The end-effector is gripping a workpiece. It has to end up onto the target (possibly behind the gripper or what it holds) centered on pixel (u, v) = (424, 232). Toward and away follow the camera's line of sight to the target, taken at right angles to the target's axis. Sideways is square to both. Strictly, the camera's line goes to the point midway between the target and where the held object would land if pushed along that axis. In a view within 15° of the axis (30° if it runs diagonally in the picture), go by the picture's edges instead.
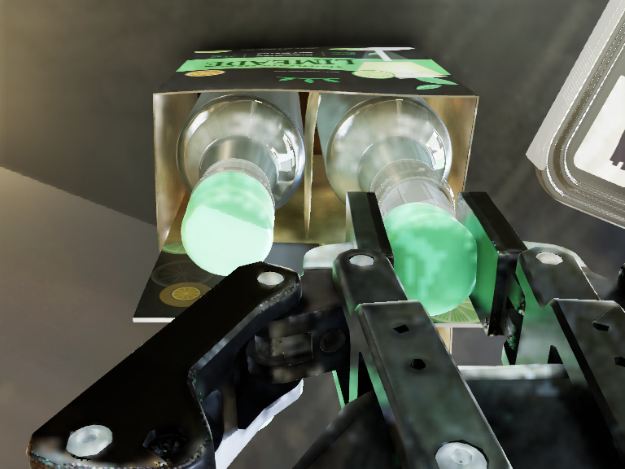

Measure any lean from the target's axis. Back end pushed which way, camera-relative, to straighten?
Away from the camera.

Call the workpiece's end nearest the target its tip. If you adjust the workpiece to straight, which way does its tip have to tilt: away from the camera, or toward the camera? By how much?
Toward the camera, 10 degrees

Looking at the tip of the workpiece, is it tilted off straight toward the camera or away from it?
Away

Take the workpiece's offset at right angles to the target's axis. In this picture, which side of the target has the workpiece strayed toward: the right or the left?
It has strayed toward the left.

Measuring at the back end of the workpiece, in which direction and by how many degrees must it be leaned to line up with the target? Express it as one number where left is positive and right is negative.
+5°

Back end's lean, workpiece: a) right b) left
a
